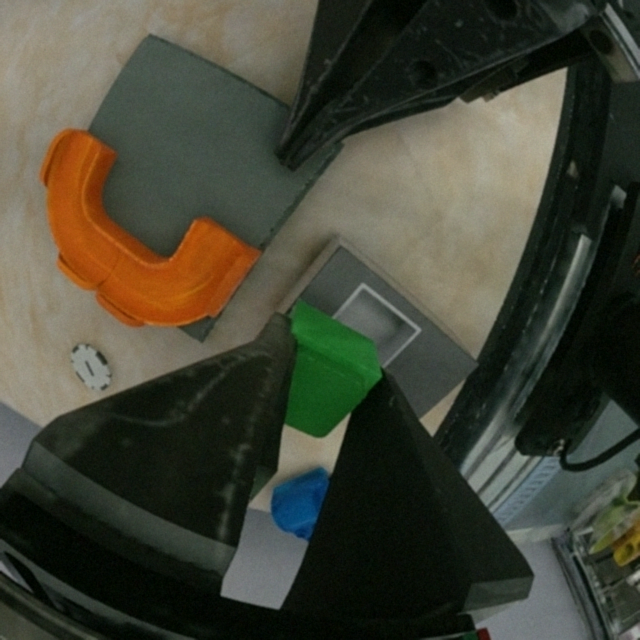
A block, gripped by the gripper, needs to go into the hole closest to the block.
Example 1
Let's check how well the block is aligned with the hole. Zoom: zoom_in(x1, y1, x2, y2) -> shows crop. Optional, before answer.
zoom_in(110, 170, 490, 550)
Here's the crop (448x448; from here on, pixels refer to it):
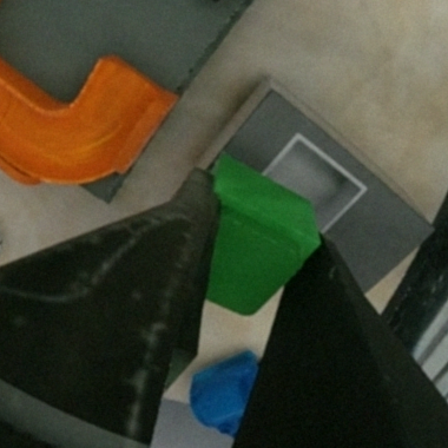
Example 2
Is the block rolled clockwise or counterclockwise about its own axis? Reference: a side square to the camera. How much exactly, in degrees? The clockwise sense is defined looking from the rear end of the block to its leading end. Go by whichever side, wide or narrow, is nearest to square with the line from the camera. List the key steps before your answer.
Across its leading end, its midline runs from (196, 192) to (280, 238)
Square to the camera, that would run from (190, 210) to (288, 221)
So it's rolled about 26° clockwise
Final answer: clockwise, 26°
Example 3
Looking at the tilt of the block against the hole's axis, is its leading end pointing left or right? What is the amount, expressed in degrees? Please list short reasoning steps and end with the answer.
Leading end at (239, 216)
20 mm back along its center line: (234, 260)
If it were straight, that would be at (235, 255)
The difference has a component of 1.9 px left
At about 3.97 px/mm, that's 1.9 / 3.97 = 0.5 mm
Its rear end leans asin(0.5 / 20) = 1° that way, so its leading end points right
Final answer: right, 1°
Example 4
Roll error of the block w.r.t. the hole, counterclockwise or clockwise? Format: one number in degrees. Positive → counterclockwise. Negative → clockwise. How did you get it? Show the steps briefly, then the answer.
Across its leading end, its midline runs from (196, 192) to (280, 238)
Matched to the hole, that would run from (198, 189) to (277, 241)
So it's rolled about 6° counterclockwise
Final answer: 6
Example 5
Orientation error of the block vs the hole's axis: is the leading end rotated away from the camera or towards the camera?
towards
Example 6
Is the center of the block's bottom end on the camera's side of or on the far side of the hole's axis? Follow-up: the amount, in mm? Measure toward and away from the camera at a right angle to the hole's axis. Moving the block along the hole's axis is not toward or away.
camera's side, 6.6 mm
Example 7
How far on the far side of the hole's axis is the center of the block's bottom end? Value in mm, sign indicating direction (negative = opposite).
-6.6
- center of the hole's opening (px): (301, 197)
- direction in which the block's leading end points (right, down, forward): [0.04, -0.47, 0.88]
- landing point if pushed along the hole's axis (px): (242, 185)
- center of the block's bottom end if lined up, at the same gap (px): (308, 230)
